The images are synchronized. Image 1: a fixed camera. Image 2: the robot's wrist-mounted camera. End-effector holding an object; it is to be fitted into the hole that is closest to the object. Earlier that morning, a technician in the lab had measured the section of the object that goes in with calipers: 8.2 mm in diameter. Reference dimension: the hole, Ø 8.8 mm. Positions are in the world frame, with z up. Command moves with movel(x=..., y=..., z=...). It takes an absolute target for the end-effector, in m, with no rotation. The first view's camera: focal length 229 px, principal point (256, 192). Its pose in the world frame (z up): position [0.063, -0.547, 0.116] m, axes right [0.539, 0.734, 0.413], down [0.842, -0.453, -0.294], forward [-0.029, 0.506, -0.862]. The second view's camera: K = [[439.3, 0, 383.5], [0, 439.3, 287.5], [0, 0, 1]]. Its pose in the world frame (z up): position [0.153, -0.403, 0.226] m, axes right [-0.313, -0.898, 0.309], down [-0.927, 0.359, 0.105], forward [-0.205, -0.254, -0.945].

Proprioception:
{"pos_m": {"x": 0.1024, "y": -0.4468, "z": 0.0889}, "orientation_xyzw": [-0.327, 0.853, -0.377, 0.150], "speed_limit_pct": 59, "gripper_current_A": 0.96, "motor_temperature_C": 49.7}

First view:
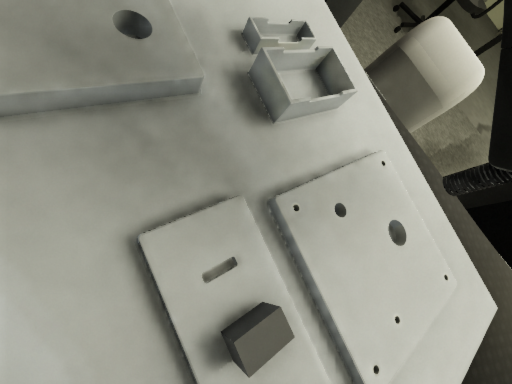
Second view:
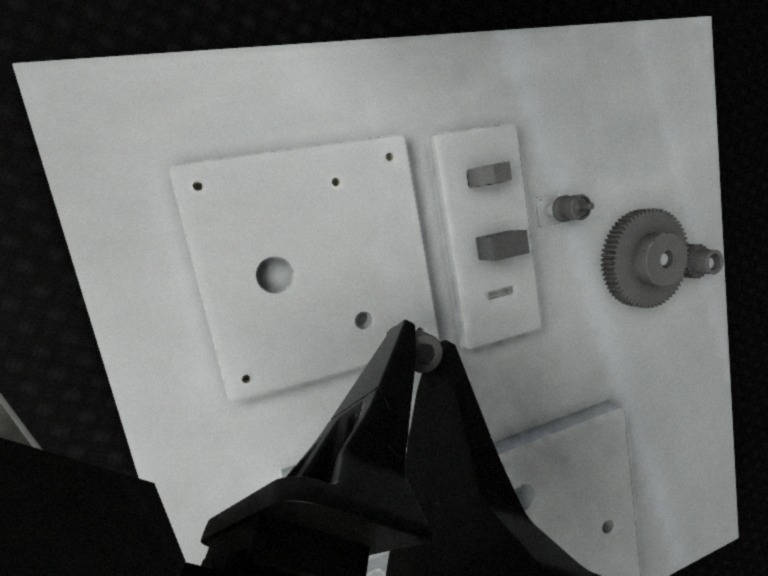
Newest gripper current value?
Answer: 0.96 A
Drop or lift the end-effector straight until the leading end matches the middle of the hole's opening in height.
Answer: movel(x=0.1024, y=-0.4468, z=0.0340)
